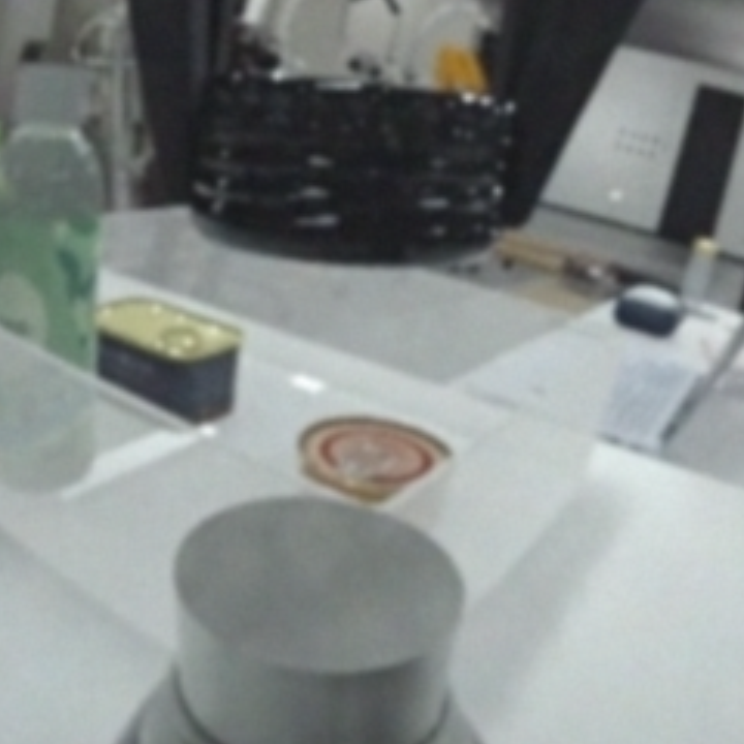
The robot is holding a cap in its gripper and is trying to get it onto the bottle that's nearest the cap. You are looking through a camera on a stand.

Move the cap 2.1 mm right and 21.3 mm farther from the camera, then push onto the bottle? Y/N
No. That move goes the wrong way. Swing the cap's top 4° right, pivoting on its bottom. Shift the cap 2.1 mm right and 21.3 mm closer to the camera. Then guide it straight on.

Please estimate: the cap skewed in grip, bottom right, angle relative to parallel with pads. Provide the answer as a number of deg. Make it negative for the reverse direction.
-1

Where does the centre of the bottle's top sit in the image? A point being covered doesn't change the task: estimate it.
(320, 570)

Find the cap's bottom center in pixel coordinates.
(344, 235)

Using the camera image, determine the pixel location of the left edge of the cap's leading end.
(194, 225)

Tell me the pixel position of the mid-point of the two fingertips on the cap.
(346, 205)

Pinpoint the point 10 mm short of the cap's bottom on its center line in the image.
(353, 154)

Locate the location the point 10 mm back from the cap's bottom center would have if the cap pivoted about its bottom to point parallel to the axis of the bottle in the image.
(359, 154)

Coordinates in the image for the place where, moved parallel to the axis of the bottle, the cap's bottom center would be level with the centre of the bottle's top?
(311, 479)

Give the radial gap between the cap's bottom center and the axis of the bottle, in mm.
21.4
